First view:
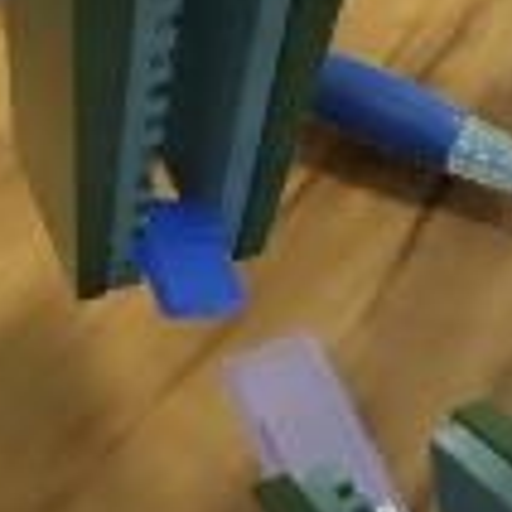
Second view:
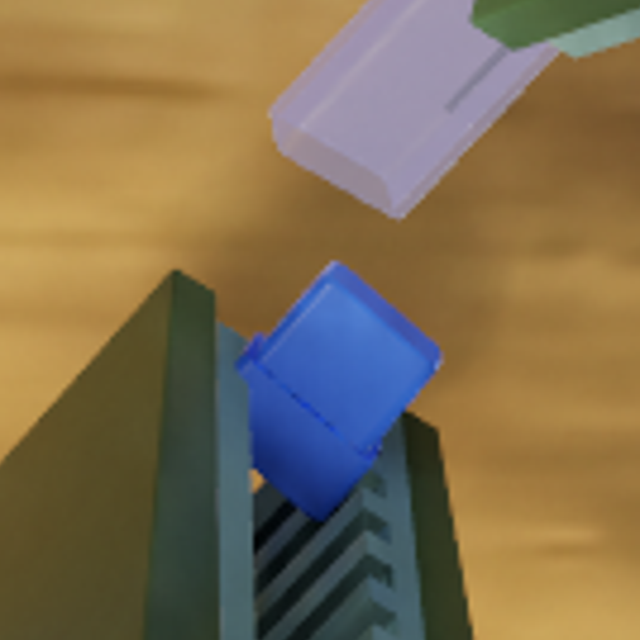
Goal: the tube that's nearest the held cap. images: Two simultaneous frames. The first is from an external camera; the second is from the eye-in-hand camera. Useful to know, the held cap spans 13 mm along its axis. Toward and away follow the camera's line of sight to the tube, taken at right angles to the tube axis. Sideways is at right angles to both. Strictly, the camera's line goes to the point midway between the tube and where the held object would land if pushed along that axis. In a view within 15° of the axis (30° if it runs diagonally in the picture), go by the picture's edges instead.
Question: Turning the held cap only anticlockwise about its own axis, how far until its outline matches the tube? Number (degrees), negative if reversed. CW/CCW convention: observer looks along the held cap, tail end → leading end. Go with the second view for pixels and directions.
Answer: -29

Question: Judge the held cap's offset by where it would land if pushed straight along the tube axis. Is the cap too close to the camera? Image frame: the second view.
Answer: Yes.

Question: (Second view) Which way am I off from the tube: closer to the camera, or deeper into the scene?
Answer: Closer to the camera.

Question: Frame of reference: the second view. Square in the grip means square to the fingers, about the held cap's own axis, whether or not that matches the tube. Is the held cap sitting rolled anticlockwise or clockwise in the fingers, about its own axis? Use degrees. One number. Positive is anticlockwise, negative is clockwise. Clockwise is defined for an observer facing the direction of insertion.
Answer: 21

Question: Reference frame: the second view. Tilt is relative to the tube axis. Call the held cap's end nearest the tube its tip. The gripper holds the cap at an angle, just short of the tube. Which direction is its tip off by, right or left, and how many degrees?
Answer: Left, 3 degrees

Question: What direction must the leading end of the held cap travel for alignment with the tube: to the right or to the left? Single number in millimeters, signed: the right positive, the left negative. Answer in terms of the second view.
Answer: -9

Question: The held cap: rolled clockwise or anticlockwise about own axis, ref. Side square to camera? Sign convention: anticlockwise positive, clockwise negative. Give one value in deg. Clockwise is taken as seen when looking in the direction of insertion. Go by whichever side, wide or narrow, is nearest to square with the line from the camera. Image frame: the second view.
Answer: -5

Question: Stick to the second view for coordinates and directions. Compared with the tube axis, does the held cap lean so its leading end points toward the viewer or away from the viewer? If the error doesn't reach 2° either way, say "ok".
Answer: away

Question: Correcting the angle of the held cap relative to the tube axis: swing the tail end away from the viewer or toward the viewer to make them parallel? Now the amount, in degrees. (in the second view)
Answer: away, 5°
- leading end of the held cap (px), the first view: (205, 309)
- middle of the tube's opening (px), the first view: (265, 353)
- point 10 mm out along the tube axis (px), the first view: (230, 282)
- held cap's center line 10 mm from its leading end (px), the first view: (171, 230)
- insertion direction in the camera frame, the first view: [0.32, 0.72, -0.62]
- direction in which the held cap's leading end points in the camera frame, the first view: [0.32, 0.78, -0.53]
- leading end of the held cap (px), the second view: (386, 312)
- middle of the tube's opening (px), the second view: (334, 164)
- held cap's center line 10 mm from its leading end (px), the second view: (288, 427)
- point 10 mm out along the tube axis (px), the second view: (237, 269)
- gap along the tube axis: 3 mm
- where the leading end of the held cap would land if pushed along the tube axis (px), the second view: (419, 277)
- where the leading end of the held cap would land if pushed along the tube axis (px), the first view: (217, 334)
